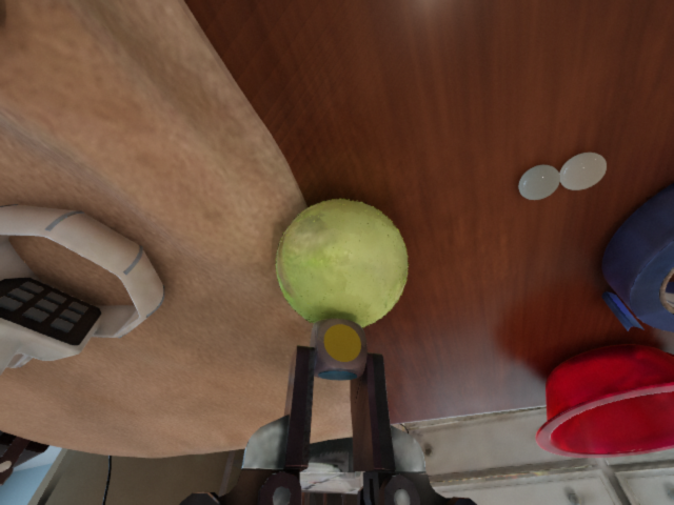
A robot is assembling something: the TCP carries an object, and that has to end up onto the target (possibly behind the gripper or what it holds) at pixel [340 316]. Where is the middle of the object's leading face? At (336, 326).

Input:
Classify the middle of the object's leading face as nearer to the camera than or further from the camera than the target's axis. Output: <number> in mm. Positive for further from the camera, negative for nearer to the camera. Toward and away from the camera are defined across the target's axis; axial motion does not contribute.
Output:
3

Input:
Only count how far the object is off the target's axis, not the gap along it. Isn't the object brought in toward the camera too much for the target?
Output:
No

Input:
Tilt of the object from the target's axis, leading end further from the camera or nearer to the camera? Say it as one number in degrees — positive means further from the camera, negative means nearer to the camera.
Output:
-15

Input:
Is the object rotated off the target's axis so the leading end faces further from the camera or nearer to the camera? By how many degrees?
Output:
15° nearer

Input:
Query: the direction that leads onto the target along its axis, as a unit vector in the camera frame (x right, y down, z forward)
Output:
[0.02, -0.65, 0.76]

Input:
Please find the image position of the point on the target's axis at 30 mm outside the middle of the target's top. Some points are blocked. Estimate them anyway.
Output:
(339, 386)

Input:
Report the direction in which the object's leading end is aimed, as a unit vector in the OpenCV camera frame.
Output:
[0.02, -0.82, 0.57]

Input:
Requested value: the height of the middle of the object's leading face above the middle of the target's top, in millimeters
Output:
3

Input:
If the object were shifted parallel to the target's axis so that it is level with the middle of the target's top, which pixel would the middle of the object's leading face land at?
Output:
(336, 320)
